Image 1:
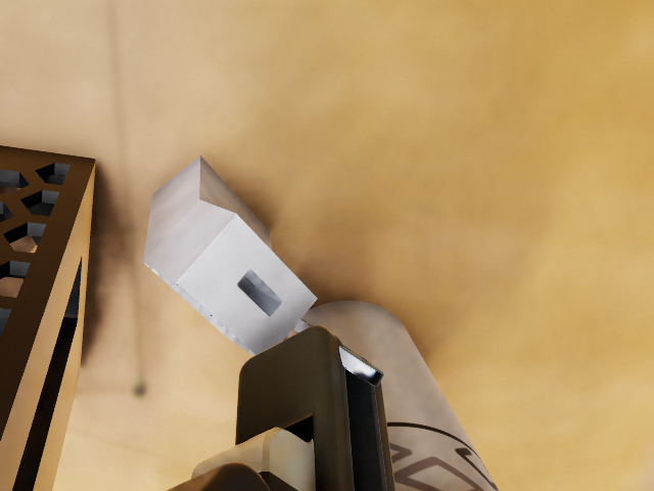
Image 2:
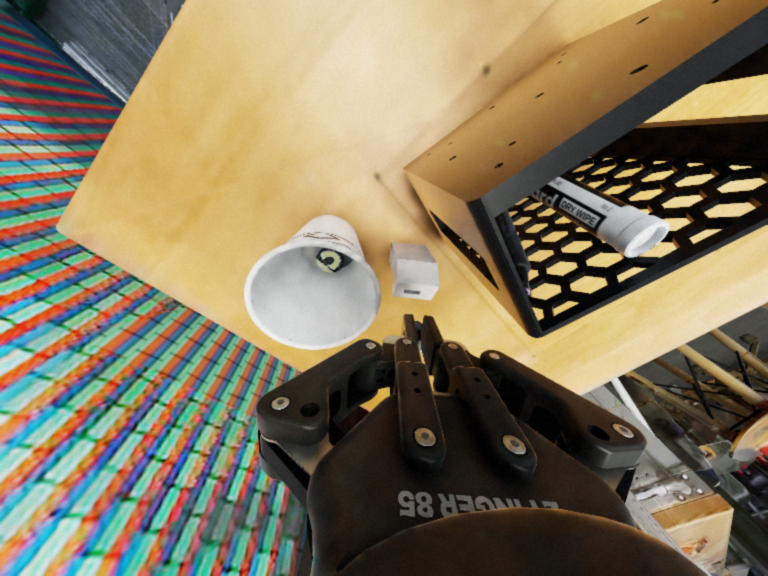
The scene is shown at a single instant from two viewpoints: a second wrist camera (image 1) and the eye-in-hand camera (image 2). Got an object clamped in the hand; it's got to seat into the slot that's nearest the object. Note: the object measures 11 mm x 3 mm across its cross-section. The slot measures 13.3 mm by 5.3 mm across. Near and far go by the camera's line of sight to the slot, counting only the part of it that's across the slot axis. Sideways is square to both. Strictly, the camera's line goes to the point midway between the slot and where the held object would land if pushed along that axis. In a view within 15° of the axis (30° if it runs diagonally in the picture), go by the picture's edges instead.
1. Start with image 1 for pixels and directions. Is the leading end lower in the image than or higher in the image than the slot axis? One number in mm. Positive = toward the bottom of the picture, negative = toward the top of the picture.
1.9
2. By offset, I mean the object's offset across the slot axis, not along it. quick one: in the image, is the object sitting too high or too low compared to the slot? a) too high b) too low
b
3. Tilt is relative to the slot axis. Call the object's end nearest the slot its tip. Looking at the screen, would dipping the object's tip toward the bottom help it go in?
Yes
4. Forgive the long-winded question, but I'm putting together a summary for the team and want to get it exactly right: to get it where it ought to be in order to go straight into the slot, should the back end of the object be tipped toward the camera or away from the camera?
Toward
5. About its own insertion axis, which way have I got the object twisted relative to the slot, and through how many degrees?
Counterclockwise, through 11 degrees.
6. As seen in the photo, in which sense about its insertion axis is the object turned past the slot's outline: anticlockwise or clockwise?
anticlockwise
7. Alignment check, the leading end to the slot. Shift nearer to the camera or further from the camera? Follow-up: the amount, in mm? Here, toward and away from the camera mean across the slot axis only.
2.1 mm further
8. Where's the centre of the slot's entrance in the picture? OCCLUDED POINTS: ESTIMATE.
(260, 293)
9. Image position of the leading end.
(305, 328)
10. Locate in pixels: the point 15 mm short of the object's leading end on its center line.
(345, 356)
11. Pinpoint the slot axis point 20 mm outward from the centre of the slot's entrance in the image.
(302, 316)
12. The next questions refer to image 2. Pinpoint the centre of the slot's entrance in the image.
(412, 292)
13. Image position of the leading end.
(415, 321)
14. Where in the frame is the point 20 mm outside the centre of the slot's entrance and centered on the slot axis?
(412, 315)
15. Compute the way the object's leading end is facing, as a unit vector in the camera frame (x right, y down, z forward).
[0.11, -0.81, 0.58]
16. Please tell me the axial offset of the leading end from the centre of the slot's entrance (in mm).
26.1
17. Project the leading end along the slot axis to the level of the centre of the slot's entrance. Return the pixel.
(414, 290)
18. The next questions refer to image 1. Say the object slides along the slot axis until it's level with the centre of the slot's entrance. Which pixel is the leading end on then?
(250, 296)
